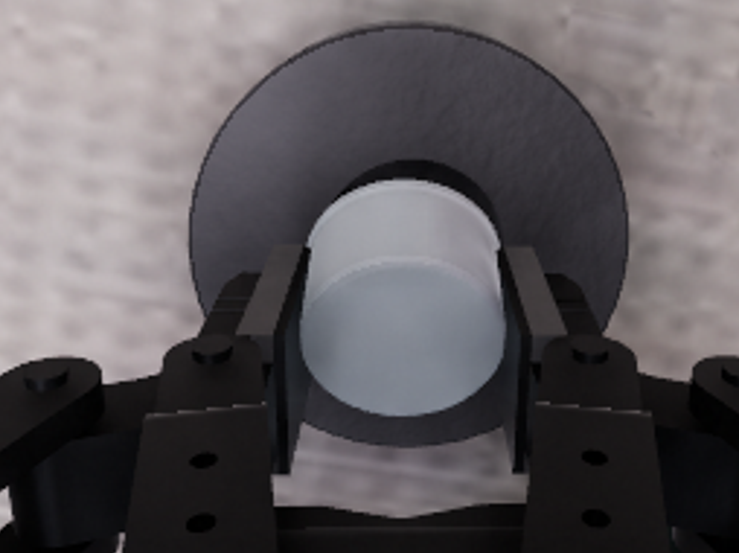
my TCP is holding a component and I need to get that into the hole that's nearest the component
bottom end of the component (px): [404, 262]
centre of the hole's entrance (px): [412, 249]
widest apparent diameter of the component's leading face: 196 px
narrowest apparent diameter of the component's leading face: 159 px
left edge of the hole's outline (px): [320, 253]
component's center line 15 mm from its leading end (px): [403, 317]
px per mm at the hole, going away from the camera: 5.0
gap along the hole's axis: 1.46 cm
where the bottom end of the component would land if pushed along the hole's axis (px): [403, 239]
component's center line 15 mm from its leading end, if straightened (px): [405, 291]

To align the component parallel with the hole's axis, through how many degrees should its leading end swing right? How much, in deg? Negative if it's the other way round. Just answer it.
-2

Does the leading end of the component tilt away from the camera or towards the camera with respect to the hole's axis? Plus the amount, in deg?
18 degrees towards

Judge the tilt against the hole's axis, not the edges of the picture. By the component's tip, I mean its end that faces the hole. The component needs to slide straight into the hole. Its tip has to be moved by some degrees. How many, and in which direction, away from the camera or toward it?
18 degrees, away from the camera.

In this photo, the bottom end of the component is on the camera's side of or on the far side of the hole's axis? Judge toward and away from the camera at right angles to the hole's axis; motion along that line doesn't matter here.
camera's side

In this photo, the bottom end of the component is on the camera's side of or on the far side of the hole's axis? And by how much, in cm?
0.21 cm to the camera's side
